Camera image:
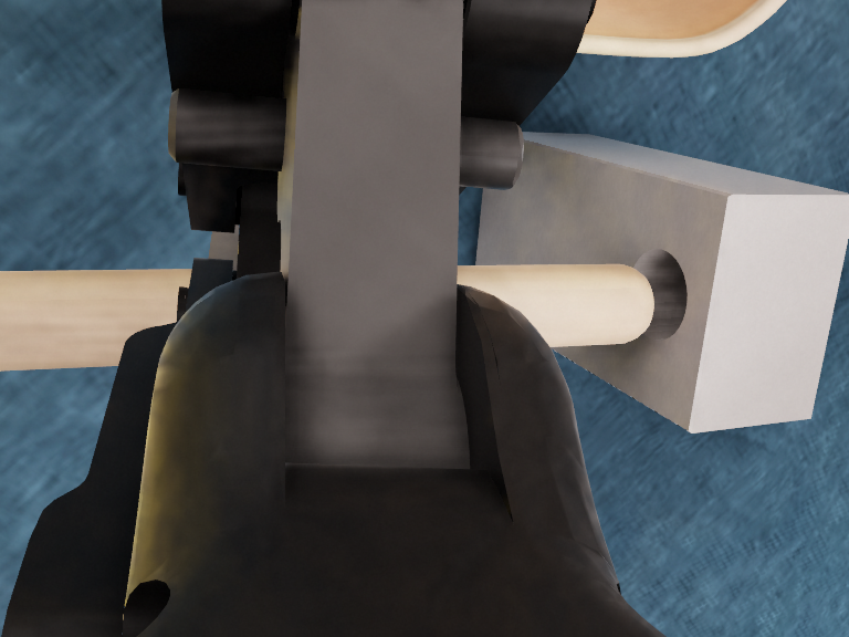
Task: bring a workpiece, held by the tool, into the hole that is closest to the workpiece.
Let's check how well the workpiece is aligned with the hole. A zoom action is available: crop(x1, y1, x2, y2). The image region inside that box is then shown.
crop(510, 230, 700, 420)
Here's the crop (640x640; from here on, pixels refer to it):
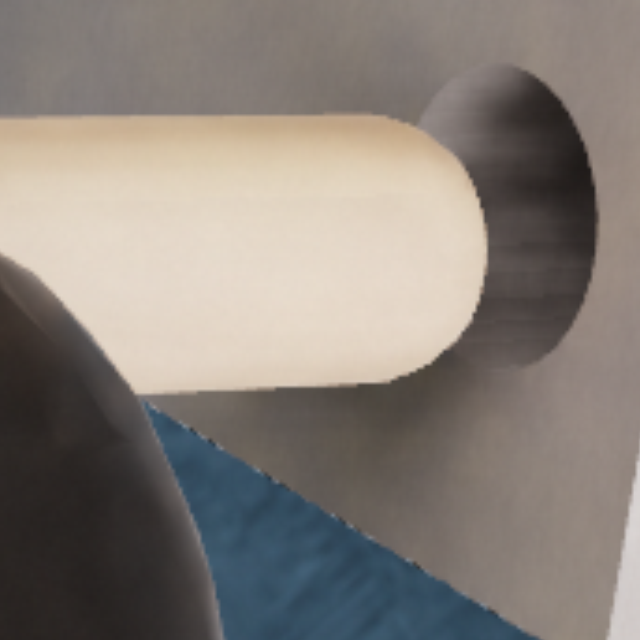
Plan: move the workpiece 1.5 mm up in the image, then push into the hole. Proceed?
Yes. It's already straight, so go ahead.
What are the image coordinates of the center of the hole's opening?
(495, 217)
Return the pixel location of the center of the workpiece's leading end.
(443, 246)
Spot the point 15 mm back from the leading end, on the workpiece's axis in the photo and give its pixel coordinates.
(214, 253)
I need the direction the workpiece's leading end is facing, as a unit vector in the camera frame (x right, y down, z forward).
[0.92, -0.03, 0.39]
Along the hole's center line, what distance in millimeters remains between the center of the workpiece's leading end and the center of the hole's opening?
3.4 mm
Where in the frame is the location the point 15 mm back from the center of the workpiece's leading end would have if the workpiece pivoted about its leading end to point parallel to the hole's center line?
(219, 258)
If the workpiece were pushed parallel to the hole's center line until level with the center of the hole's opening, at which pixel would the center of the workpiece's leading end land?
(491, 244)
